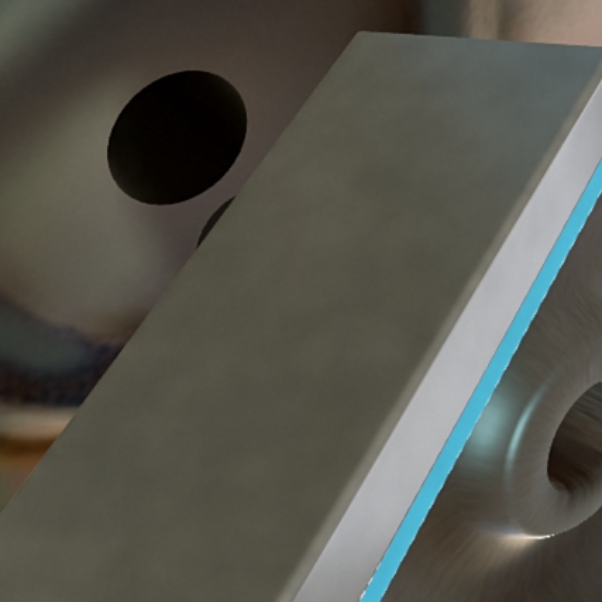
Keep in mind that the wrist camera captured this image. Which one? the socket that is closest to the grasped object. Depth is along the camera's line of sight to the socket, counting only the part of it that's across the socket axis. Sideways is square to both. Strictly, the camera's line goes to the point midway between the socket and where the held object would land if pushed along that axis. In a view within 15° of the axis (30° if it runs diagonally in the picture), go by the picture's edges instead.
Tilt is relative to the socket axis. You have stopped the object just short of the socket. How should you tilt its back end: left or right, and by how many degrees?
Left, 15°
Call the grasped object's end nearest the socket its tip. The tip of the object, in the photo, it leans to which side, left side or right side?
left
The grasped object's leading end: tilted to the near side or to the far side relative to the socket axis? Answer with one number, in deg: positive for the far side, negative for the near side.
3
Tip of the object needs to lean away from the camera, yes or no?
No
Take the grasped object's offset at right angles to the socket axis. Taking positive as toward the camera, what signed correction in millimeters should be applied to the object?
-1.8 mm
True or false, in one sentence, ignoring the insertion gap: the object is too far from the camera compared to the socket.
False, it is not too far from the camera.
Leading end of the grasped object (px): [239, 245]
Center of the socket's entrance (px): [178, 139]
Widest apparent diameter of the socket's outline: 152 px
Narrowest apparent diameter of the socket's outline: 119 px
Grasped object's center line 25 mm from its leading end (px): [377, 321]
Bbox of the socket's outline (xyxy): [107, 69, 247, 204]
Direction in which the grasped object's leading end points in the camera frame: [-0.63, -0.35, 0.70]
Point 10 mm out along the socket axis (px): [209, 176]
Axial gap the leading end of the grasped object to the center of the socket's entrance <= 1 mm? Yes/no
No
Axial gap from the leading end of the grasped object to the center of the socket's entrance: 25.6 mm
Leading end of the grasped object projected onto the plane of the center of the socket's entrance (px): [156, 144]
